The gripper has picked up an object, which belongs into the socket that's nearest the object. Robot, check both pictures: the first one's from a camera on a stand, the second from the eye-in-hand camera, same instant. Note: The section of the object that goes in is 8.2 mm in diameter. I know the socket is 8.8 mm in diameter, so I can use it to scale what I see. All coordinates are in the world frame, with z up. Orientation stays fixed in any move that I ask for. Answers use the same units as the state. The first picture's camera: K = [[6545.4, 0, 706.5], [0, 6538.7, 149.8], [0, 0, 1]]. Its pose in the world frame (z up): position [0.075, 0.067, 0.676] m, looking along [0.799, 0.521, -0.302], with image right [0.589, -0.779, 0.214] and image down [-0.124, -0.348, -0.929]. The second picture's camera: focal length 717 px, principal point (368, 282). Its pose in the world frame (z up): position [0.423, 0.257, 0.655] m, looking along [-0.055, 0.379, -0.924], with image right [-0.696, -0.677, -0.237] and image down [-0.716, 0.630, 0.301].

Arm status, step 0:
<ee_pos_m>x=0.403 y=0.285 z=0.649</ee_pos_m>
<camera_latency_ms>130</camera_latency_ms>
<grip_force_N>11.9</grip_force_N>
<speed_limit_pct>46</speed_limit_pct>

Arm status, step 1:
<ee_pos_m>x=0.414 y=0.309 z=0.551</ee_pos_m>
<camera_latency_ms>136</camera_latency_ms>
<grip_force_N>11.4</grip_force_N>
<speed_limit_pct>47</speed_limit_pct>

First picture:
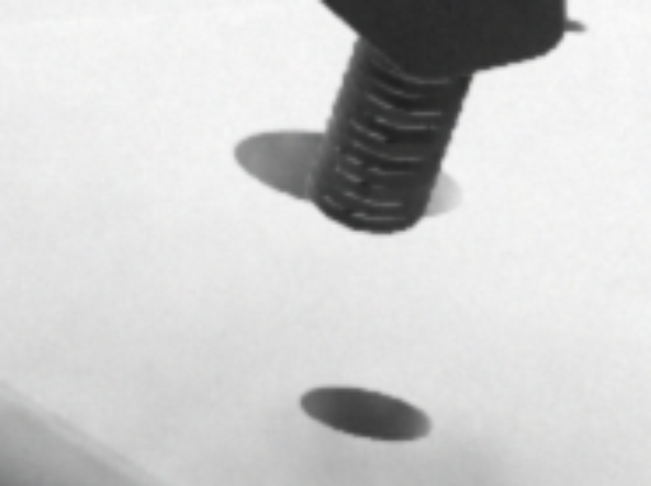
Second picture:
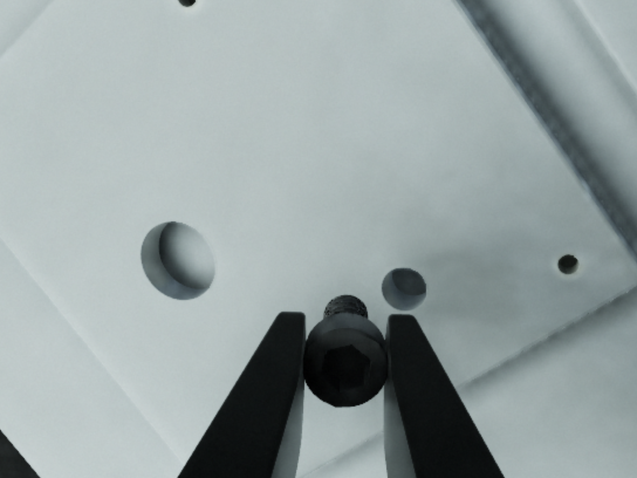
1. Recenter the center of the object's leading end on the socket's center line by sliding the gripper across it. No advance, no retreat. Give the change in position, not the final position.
x=-0.005 y=-0.008 z=0.000
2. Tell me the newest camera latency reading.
136 ms
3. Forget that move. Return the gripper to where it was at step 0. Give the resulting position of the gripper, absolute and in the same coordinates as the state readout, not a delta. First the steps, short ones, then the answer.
Now at x=0.414 y=0.309 z=0.551
Move by x=-0.011 y=-0.024 z=0.098
x: 0.414 - 0.011 = 0.403
y: 0.309 - 0.024 = 0.285
z: 0.551 + 0.098 = 0.649
So: x=0.403 y=0.285 z=0.649
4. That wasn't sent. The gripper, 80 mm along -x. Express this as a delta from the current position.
x=-0.080 y=0.000 z=0.000
